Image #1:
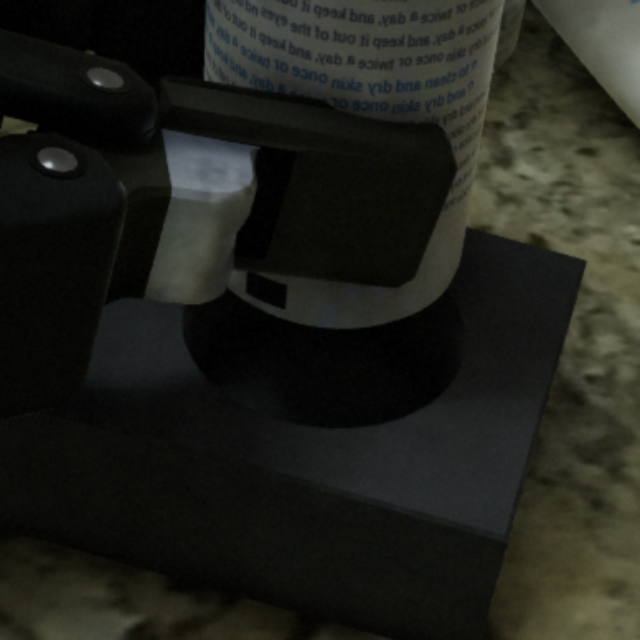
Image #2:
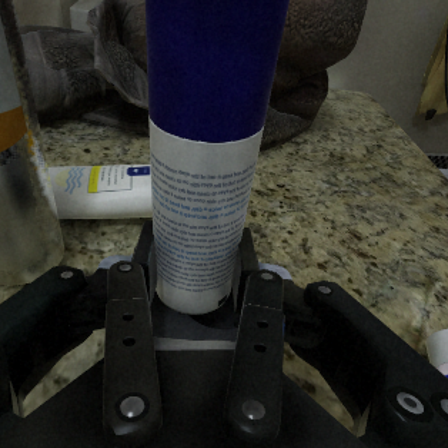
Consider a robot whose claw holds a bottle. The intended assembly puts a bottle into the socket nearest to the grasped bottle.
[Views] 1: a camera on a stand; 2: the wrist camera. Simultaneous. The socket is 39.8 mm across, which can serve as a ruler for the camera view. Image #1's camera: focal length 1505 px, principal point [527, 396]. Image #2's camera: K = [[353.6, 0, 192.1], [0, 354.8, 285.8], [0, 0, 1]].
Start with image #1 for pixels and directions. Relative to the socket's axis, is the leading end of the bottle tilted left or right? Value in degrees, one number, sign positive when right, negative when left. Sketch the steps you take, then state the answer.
Leading end at [330, 257]
30 mm back along its center line: [348, 78]
If it were straight, that would be at [351, 85]
The difference has a component of 4.1 px left
At about 7.59 px/mm, that's 4.1 / 7.59 = 0.5 mm
Its top leans asin(0.5 / 30) = 1° that way, so its leading end points right
So: 1
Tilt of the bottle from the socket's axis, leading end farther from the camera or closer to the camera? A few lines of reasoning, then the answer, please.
Leading end at [330, 257]
30 mm back along its center line: [348, 78]
If it were straight, that would be at [351, 85]
The difference has a component of 6.7 px farther from the camera
At about 4.24 px/mm, that's 6.7 / 4.24 = 1.6 mm
Its top leans asin(1.6 / 30) = 3° that way, so its leading end points closer to the camera
So: Closer
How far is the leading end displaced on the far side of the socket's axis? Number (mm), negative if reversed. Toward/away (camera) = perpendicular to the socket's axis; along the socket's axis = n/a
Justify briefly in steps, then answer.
Image #1: leading end at [330, 257], socket at [326, 324]
Image #2: leading end at [192, 287], socket at [218, 296]
Let g be the gap along the axis, d the offset away from image #1's camera, and s the offset to the right in image #1
s ≈ -0.6 mm
In image #1 it looks 9.9 mm out along the axis: 0.74 g + 0.68 d = 9.9
In image #2 it looks -13.6 mm across the axis (right is positive): -1.0 d + 0.07 s = -13.6
Solving: g = 0.9 mm, d = 13.6 mm
So: 13.6
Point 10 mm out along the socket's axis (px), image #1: [333, 271]
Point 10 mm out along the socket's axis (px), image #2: [222, 282]
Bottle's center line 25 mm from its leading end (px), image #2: [195, 250]
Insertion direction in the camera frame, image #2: [-0.11, 0.67, 0.73]
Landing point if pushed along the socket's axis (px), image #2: [192, 289]
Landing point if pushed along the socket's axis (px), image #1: [330, 262]
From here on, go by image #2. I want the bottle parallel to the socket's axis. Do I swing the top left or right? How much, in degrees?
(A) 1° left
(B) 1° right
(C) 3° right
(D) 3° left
C
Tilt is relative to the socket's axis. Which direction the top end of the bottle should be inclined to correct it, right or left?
It should be inclined to the right.
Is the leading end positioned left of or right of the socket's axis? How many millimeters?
13.5 mm left
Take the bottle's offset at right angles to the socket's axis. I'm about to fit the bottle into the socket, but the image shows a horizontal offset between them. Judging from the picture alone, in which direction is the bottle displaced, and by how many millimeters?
Left, 13.5 mm.
